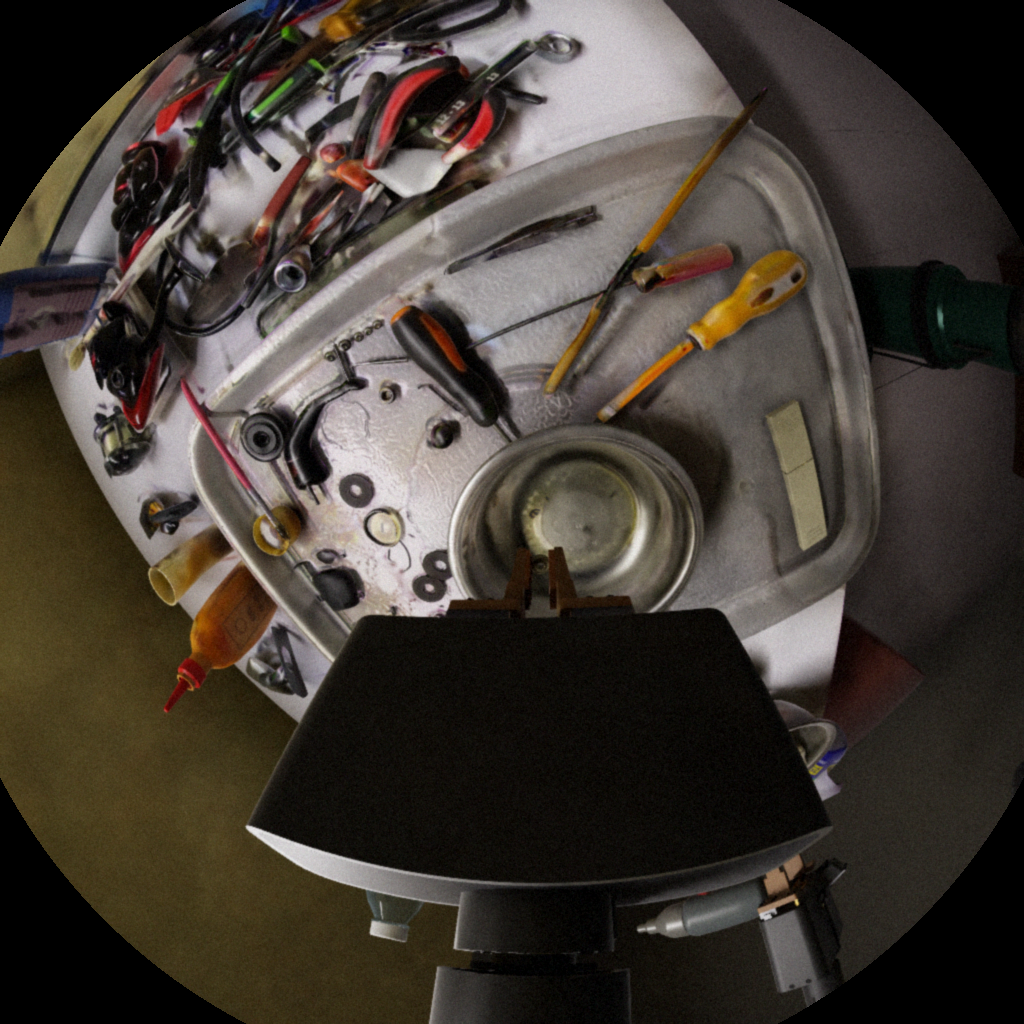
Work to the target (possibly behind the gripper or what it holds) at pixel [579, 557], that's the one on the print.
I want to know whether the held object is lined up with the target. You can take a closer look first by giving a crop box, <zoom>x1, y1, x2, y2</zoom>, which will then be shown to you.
<zoom>300, 300, 760, 760</zoom>
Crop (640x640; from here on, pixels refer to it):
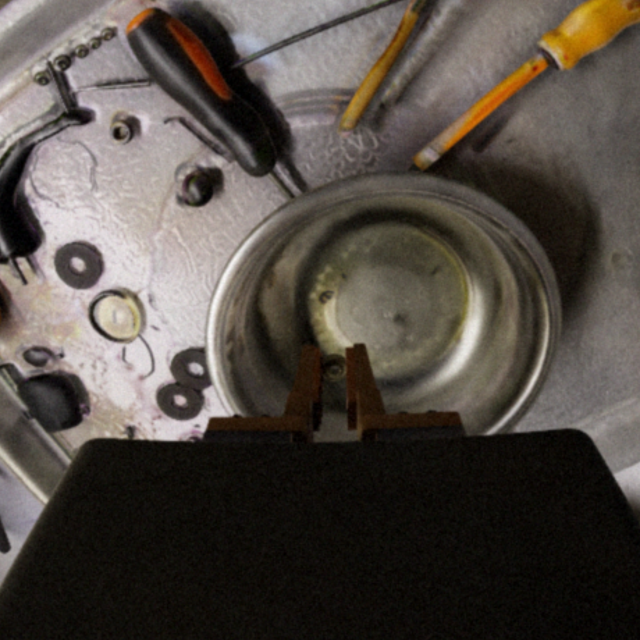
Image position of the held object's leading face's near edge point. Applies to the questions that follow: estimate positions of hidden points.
[332, 353]
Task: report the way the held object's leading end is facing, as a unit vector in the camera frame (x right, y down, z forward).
[0.06, -0.42, 0.90]
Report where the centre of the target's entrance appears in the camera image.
[389, 357]
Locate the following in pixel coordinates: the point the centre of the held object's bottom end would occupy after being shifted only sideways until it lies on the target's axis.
[390, 362]
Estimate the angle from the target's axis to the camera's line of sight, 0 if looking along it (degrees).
33
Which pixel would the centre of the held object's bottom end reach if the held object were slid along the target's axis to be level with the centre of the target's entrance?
[334, 360]
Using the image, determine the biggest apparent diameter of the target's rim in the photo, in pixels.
332
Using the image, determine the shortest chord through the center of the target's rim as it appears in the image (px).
283
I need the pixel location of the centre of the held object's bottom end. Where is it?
[334, 364]
